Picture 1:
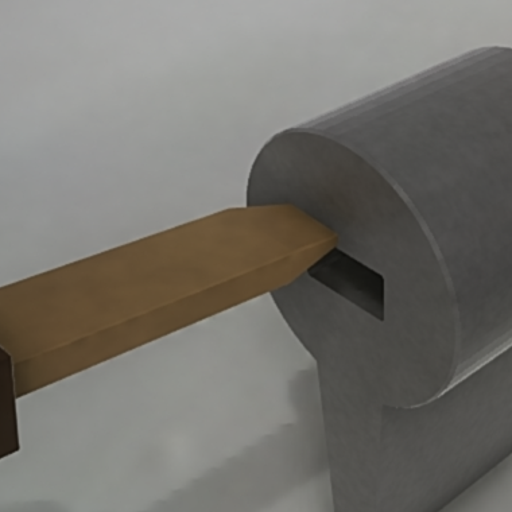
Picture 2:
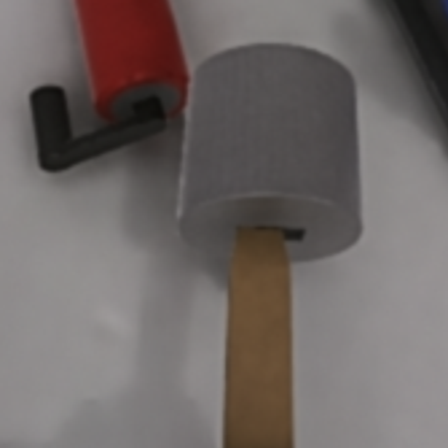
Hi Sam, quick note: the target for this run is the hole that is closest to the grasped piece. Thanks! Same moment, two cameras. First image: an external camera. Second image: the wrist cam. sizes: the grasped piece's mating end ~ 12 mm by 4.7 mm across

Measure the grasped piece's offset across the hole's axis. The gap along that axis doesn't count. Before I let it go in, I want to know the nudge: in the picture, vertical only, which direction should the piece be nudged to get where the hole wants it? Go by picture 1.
Down
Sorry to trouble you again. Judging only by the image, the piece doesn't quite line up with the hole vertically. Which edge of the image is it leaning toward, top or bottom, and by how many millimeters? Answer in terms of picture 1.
Top, 7.6 mm
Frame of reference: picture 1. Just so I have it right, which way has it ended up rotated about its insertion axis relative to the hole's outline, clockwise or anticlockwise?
Clockwise
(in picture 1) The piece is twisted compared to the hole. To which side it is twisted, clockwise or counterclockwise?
Clockwise
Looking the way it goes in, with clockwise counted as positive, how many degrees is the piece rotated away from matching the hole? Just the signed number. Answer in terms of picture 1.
+3
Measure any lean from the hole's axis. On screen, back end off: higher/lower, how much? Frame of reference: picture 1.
Higher, 5°
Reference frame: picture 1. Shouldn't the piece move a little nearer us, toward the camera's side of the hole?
No
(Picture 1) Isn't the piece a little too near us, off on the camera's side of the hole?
Yes
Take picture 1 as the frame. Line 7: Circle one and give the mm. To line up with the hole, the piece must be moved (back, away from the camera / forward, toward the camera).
Back, away from the camera, 3.2 mm
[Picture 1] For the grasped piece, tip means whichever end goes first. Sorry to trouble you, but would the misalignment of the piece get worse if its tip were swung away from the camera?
Yes
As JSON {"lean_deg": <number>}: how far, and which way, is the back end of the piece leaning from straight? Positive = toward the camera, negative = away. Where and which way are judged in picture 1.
{"lean_deg": 5}
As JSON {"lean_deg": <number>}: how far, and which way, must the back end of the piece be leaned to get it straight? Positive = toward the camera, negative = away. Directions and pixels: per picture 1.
{"lean_deg": -5}
